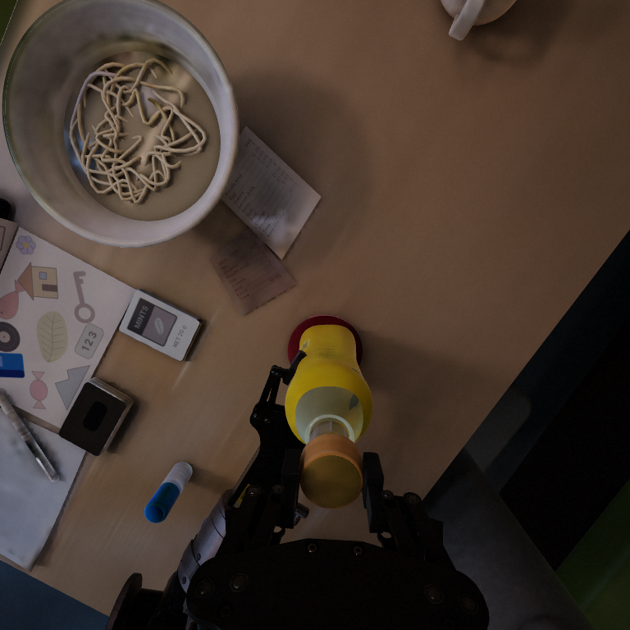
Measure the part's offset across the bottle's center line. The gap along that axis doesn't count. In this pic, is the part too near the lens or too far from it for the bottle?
Too near
